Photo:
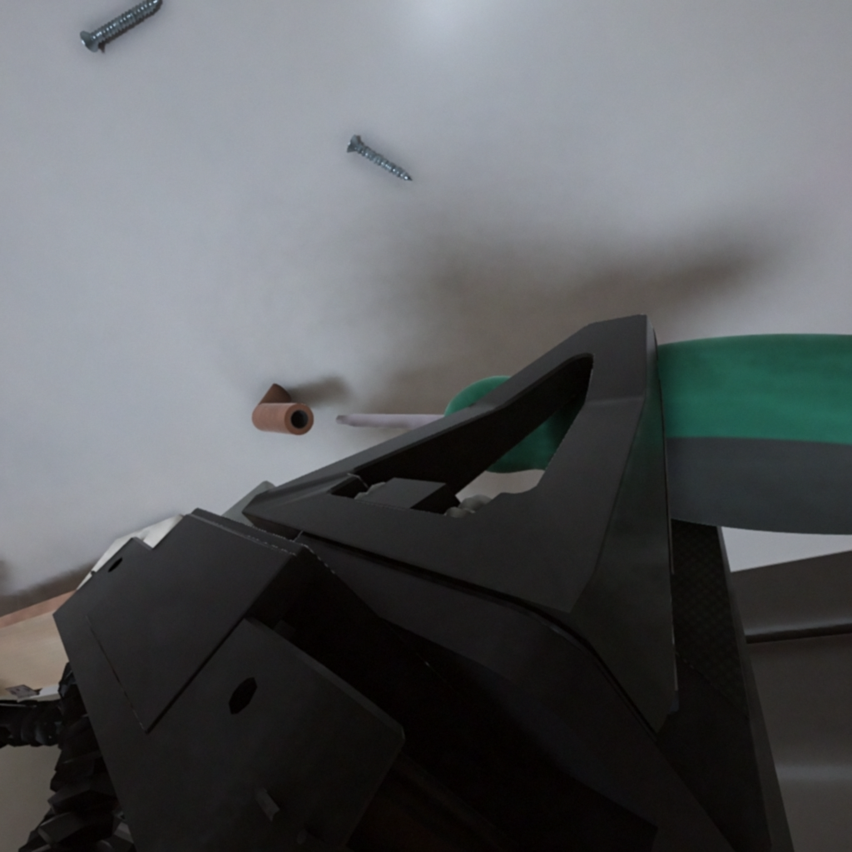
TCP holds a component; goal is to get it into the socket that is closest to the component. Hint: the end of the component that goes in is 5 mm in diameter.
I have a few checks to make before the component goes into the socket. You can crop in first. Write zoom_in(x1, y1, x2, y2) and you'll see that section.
zoom_in(260, 370, 380, 490)
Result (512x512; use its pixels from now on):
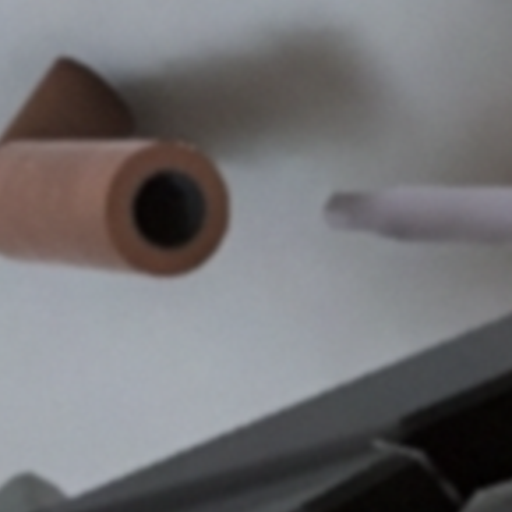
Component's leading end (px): (326,212)
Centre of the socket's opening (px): (169,209)
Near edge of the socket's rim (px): (132,208)
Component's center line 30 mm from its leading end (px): (499,215)
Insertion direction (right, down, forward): [-0.62, -0.03, 0.78]
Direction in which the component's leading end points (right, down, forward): [-0.63, -0.02, 0.78]
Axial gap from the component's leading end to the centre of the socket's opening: 27.0 mm
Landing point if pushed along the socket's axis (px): (202,205)
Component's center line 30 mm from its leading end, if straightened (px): (496,220)

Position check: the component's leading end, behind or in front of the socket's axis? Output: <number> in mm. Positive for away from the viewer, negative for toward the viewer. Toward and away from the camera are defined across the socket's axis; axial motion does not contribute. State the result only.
3.7

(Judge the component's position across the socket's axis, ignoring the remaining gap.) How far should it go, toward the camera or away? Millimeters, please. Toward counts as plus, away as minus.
+3.7 mm

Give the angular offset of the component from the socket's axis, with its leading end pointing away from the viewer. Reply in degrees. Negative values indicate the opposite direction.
0

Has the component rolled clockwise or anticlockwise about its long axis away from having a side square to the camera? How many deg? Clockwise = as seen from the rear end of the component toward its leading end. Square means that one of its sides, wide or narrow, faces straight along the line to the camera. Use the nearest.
Clockwise, 3°

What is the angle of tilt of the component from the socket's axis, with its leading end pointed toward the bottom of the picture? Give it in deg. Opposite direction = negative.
1
